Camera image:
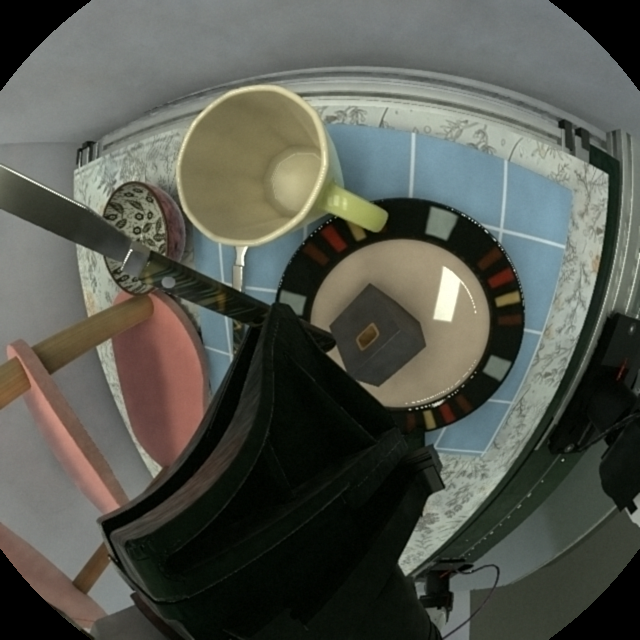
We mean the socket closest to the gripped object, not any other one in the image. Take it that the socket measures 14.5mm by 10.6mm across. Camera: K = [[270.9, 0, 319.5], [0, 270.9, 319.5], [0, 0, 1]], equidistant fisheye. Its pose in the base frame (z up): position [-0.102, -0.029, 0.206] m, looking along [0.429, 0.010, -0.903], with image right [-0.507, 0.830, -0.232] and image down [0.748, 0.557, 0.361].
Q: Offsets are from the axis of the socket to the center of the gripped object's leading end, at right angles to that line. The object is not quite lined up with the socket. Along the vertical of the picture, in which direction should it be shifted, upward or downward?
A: Upward
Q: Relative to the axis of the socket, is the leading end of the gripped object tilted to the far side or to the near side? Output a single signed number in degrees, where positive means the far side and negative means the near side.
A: +12
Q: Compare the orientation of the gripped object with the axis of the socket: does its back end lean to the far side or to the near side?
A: near side
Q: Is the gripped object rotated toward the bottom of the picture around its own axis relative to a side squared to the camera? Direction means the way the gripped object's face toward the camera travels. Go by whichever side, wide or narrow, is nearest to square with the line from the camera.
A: yes
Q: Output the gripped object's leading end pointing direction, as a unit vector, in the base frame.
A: [0.23, 0.70, -0.68]
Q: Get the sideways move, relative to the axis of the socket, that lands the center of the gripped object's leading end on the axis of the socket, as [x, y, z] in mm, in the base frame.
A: [-13.9, -1.1, -4.9]
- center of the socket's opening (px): x=367, y=336
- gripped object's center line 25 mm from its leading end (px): x=304, y=333
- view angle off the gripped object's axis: 40 degrees
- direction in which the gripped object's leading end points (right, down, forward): [0.62, 0.31, 0.72]
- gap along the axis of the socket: 23.9 mm
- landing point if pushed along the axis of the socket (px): x=356, y=355
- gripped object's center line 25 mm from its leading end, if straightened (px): x=299, y=331
